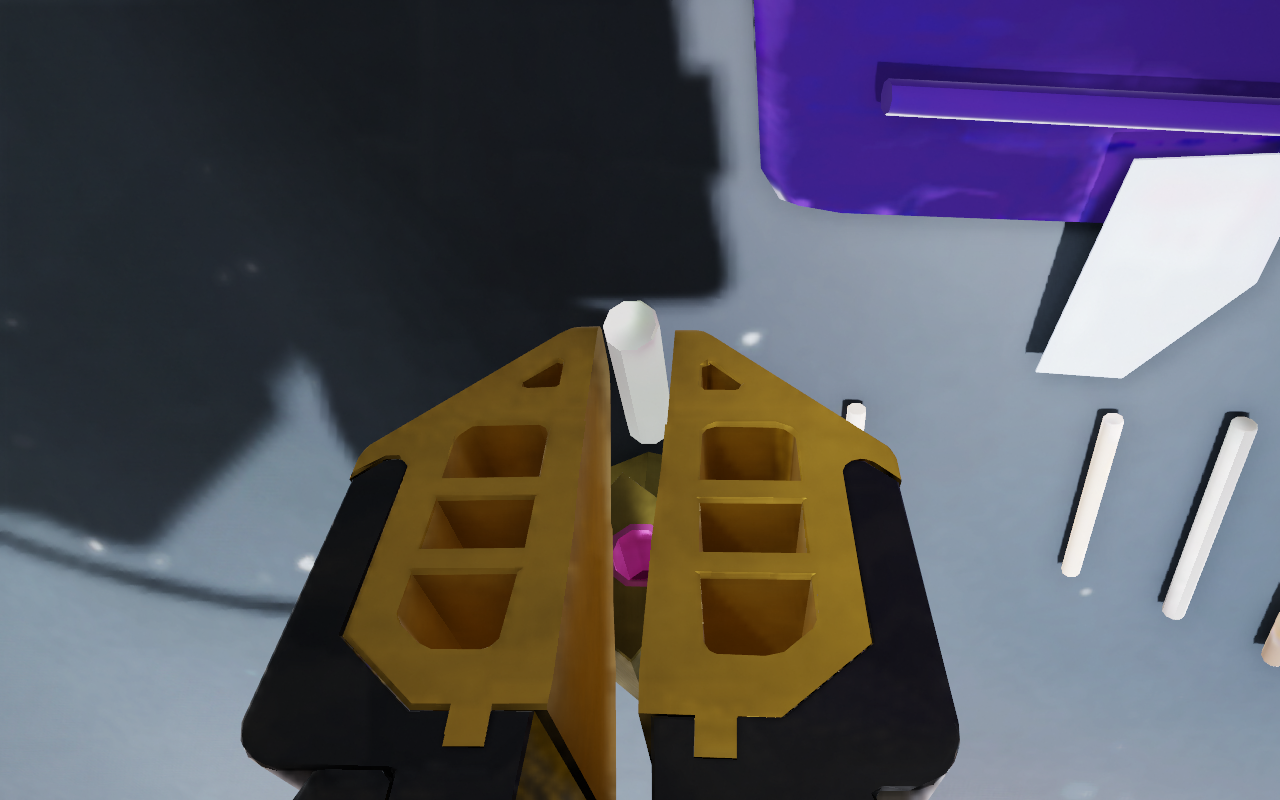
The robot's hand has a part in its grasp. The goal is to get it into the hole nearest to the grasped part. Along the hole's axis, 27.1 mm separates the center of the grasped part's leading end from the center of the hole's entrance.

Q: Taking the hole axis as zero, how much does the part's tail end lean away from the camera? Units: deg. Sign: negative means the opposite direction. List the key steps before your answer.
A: If it were straight, the part would be seen about 28° from end-on
It's seen about 21° from end-on
Its tail end leans 28 - 21 = 7° closer to the camera, so its leading end points farther from the camera
=> -7

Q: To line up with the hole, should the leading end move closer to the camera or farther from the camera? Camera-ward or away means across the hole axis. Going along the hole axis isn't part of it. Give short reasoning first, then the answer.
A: Leading end at (650,423), hole at (638,554)
Gap along the axis ≈ 27.1 mm
Pushed straight in, it lands at (663,495)
Its miss has a component of 52.7 px farther from the camera
Scale that way ≈ 5.51 px/mm
Offset = 52.7 / 5.51 = 9.6 mm
=> Closer

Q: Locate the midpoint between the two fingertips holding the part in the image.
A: (642,356)

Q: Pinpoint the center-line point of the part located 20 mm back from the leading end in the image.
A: (639,370)

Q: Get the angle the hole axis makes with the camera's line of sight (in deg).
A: 21

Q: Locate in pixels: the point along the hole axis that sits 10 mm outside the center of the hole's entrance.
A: (632,532)

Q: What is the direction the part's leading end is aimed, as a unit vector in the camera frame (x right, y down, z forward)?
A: [0.08, 0.37, 0.93]

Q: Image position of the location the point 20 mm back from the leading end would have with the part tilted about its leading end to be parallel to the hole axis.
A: (637,355)

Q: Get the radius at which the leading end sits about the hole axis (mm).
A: 11.4
